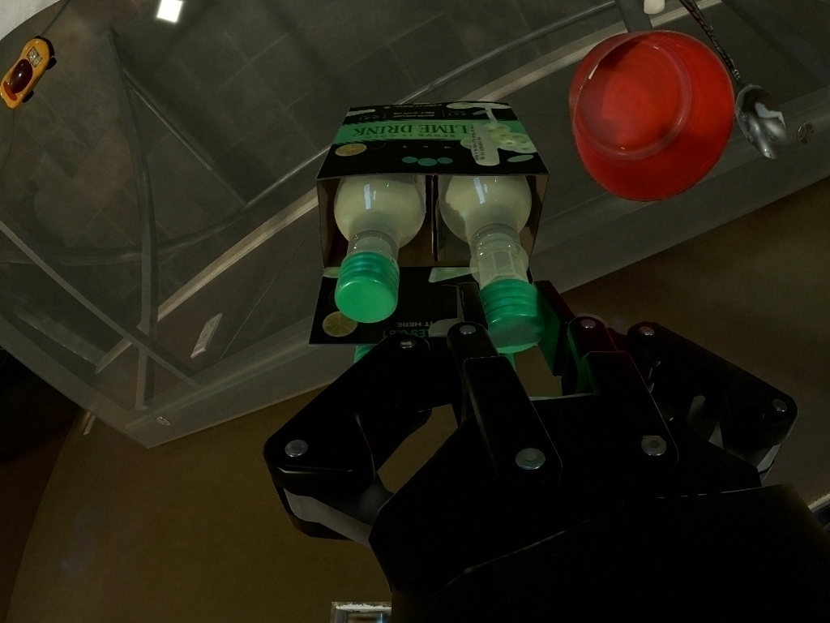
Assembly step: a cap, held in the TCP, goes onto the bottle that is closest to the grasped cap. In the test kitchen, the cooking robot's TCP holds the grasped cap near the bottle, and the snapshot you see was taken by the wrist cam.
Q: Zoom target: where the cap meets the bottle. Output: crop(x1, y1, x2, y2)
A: crop(450, 250, 560, 360)
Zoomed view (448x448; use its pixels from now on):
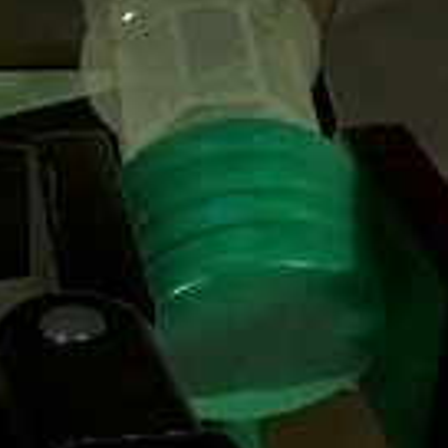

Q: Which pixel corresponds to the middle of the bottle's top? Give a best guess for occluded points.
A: (223, 166)

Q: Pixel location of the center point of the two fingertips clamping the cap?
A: (218, 217)

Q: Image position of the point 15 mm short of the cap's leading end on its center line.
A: (250, 329)

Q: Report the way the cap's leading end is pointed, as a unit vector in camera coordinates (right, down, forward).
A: [0.00, -0.79, 0.61]

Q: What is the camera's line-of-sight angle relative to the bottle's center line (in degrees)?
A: 44°

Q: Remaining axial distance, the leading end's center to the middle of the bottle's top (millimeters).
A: 5 mm

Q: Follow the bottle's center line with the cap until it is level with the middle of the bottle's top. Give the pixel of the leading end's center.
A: (222, 168)

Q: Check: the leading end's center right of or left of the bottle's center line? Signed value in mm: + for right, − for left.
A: 0

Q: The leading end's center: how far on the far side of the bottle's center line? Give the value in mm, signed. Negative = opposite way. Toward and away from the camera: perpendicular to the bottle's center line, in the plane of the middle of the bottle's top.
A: 0

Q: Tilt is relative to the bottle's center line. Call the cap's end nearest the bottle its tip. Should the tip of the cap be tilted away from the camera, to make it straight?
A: Yes

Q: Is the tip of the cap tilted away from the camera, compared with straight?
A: No
